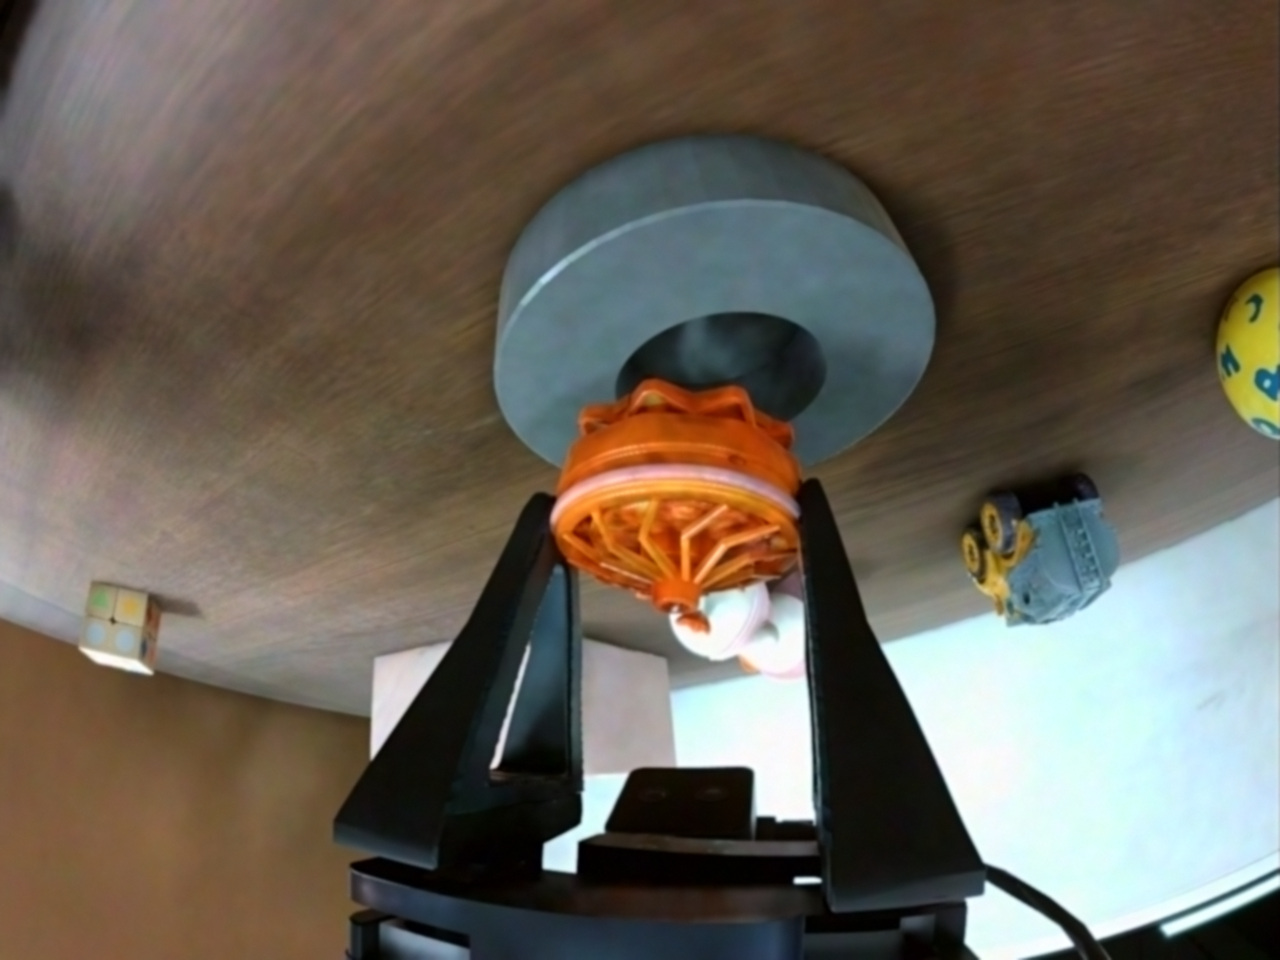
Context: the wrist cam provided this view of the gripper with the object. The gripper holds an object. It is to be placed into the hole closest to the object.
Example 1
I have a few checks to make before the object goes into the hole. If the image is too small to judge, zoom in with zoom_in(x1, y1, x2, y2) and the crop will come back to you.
zoom_in(430, 120, 1020, 710)
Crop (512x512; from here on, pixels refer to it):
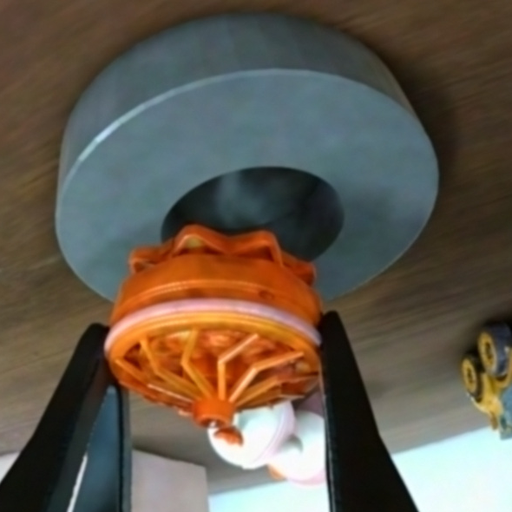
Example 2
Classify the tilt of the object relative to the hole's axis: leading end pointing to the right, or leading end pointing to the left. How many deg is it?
Right, 8°
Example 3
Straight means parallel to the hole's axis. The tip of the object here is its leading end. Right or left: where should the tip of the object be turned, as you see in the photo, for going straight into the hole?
left
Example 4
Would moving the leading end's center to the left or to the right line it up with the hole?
Right
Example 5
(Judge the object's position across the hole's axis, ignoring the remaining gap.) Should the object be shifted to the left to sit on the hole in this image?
No
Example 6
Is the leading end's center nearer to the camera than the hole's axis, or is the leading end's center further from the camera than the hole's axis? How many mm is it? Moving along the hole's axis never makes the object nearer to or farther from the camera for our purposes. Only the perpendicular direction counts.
Nearer, 6.4 mm
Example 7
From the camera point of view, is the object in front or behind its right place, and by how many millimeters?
In front, 6.4 mm
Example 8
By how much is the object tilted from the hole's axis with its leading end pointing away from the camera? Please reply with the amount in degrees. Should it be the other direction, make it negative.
+4
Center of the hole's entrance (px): (254, 232)
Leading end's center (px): (219, 286)
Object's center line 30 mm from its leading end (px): (214, 397)
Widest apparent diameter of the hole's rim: 186 px
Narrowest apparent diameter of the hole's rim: 113 px
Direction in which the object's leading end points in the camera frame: [0.07, -0.85, 0.51]
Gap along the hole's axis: 19.7 mm
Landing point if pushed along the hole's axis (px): (210, 225)
